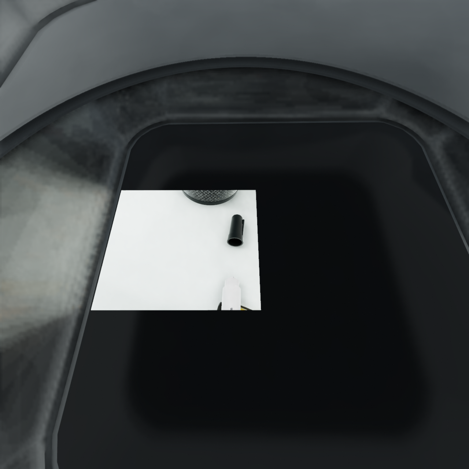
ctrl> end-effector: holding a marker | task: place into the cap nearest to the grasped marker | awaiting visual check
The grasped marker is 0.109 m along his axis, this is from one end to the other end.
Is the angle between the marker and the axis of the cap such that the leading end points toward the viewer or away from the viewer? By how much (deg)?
11° away
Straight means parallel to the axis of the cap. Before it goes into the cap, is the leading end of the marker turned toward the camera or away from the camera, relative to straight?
away
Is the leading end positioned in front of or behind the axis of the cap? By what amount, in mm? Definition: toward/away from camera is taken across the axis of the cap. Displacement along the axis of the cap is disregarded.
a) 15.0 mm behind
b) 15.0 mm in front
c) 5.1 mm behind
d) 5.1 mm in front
c
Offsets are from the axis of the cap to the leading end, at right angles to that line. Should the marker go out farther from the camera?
No
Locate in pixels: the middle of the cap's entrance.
[235, 242]
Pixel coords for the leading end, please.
[232, 276]
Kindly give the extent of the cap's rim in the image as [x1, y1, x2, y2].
[228, 238, 241, 245]
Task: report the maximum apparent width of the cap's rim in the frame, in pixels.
14
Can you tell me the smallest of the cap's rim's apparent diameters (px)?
8
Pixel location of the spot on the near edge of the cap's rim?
[235, 238]
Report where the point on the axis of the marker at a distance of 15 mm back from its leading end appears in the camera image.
[232, 291]
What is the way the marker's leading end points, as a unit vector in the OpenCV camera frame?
[0.02, -0.68, 0.73]
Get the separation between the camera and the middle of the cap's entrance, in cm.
18.8 cm
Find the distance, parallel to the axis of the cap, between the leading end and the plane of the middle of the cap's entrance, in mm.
34.8 mm
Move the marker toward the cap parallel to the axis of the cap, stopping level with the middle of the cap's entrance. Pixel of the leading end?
[235, 244]
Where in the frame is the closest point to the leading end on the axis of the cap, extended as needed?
[232, 274]
